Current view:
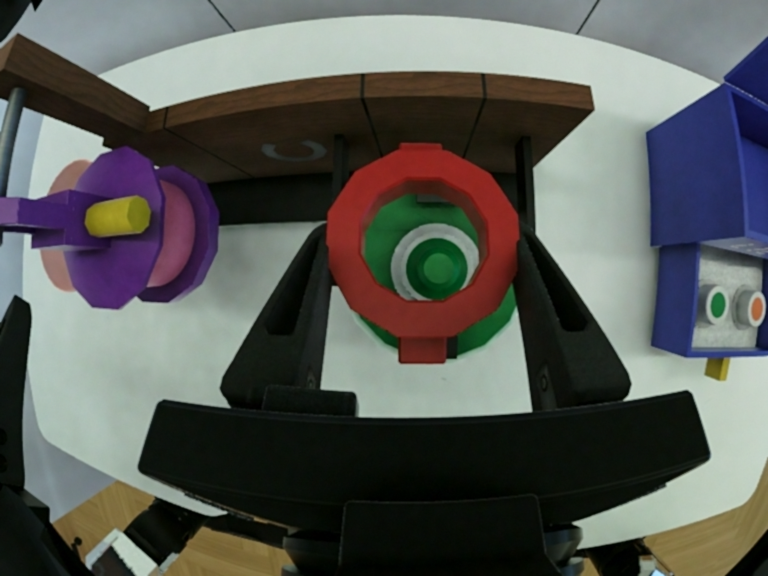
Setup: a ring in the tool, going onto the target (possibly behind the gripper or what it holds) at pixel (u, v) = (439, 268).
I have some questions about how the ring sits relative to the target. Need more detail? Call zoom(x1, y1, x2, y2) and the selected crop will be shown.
zoom(190, 70, 550, 430)
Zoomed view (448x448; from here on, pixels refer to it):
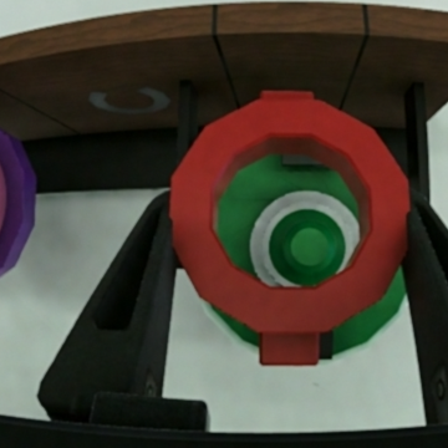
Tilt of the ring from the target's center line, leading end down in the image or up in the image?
Down
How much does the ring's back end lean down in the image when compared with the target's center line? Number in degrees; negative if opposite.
-10.0
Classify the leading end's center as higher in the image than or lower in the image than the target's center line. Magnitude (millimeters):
Higher, 6.6 mm
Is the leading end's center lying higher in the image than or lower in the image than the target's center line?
Higher
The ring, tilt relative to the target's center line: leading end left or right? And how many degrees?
Left, 3.1 degrees
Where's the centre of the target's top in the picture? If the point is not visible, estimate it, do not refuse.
(309, 246)
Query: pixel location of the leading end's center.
(288, 221)
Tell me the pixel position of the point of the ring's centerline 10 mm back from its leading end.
(291, 211)
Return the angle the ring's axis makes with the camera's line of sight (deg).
14.6 degrees
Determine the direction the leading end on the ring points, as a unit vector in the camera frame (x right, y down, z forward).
[0.04, 0.13, 0.99]
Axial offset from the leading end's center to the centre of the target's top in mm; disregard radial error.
Unclear from nearly end-on: about 33 to 51 mm. A look from the side would help.
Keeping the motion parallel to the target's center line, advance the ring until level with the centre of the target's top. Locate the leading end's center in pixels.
(287, 229)
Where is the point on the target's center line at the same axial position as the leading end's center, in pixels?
(317, 244)
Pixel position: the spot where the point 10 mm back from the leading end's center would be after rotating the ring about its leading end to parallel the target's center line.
(288, 218)
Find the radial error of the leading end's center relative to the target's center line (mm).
10.5 mm
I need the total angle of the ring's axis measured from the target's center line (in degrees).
10.5 degrees
